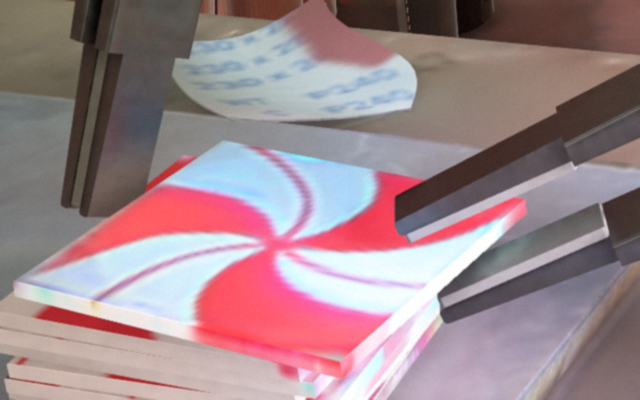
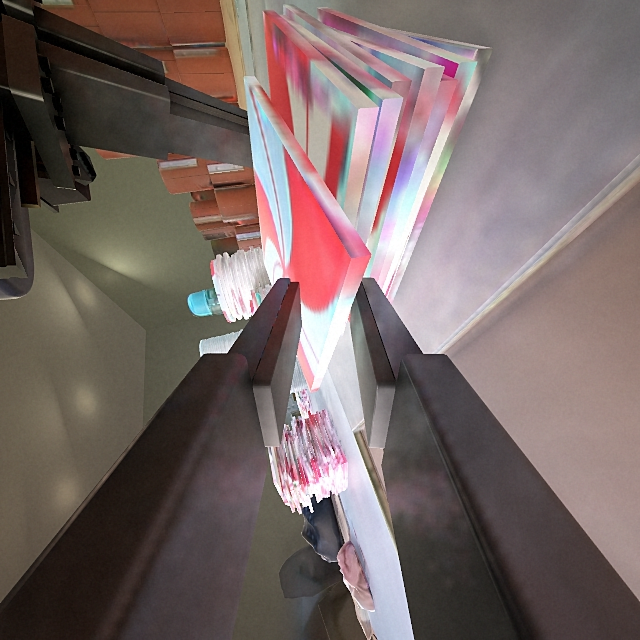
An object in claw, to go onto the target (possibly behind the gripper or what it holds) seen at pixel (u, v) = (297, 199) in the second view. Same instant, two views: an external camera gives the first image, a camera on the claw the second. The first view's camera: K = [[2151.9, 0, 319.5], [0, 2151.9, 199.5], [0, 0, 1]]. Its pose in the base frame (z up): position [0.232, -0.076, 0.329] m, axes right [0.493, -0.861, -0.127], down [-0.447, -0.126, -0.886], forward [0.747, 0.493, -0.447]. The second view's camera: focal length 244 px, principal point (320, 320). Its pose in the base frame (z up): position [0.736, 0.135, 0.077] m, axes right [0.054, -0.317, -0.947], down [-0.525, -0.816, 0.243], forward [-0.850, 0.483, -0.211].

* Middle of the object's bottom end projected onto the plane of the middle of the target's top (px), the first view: (281, 286)
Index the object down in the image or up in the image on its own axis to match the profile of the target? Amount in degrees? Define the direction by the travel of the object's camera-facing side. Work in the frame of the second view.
Up, 1°
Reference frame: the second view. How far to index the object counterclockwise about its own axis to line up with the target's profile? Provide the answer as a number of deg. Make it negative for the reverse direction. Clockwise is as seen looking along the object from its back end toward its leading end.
1
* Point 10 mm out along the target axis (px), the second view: (276, 202)
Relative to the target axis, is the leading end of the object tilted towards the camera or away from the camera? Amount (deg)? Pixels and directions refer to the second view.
Away, 4°
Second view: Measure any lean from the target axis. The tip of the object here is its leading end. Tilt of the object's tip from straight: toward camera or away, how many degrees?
Away, 4°
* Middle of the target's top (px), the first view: (234, 249)
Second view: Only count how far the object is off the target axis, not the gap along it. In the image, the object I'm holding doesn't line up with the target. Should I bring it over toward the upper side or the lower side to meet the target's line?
upper
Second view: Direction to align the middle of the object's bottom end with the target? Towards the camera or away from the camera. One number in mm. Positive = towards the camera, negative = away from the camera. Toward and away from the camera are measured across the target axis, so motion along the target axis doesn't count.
-10
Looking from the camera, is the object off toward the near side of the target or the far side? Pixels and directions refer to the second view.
Near side
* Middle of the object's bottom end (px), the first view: (276, 254)
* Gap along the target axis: 10 mm
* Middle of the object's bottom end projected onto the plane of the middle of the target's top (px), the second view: (312, 256)
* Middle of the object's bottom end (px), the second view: (291, 260)
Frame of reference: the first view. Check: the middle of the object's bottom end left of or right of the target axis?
Right
